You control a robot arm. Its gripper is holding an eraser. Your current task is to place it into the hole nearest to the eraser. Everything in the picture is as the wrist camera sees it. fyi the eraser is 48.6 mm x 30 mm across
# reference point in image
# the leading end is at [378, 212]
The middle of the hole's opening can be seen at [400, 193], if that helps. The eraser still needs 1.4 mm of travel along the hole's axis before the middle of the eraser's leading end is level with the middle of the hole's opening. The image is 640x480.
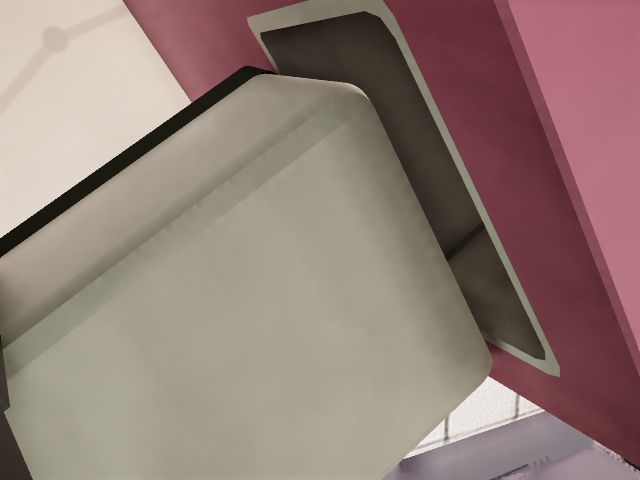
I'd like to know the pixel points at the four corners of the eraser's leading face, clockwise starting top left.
[254, 59], [368, 76], [503, 365], [384, 289]

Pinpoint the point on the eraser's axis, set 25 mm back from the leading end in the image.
[238, 327]

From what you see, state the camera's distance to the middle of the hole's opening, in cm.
8.3 cm

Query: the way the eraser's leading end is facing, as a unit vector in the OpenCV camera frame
[0.76, -0.62, 0.22]

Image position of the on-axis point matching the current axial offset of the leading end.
[392, 200]

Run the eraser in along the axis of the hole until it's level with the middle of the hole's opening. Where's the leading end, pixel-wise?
[386, 206]

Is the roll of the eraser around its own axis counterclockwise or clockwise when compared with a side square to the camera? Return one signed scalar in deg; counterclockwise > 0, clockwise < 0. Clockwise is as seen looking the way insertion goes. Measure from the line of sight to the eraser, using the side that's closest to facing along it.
-34

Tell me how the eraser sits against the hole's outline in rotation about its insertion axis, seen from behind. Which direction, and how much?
Clockwise, 5 degrees

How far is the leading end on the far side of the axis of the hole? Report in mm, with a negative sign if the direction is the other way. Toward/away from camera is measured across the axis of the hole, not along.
7

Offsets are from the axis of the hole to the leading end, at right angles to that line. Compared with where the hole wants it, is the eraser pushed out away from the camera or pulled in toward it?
Pushed out

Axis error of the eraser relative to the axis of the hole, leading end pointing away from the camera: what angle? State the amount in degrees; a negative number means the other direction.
-1

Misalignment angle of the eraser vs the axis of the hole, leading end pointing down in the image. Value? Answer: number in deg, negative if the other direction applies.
1
